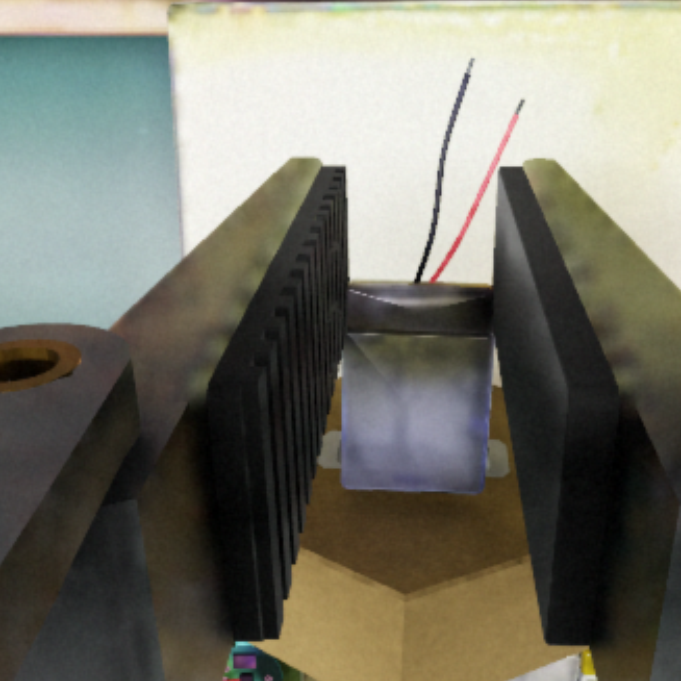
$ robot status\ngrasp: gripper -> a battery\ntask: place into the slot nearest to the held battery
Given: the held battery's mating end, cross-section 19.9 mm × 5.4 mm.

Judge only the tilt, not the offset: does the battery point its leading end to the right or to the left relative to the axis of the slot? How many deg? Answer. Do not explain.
right, 1°
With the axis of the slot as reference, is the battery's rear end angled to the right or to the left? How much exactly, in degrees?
left, 1°
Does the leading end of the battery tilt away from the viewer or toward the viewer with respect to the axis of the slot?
toward
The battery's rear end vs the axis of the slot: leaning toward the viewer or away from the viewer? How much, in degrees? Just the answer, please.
away, 9°
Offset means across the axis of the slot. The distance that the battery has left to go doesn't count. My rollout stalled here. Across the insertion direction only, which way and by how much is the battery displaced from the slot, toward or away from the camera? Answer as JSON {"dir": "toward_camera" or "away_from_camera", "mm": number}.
{"dir": "toward_camera", "mm": 11.5}
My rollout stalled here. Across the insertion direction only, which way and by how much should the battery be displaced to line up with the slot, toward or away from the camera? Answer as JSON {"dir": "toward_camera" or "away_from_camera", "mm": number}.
{"dir": "away_from_camera", "mm": 11.5}
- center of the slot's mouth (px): (413, 453)
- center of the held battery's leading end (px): (412, 486)
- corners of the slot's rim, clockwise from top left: (341, 434), (488, 442), (490, 473), (335, 464)
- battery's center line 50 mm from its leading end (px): (428, 113)
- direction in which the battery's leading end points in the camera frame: [-0.04, 0.94, 0.33]
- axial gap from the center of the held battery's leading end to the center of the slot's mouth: 1.7 mm
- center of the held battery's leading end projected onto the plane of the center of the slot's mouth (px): (411, 496)
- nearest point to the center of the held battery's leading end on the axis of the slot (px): (414, 443)
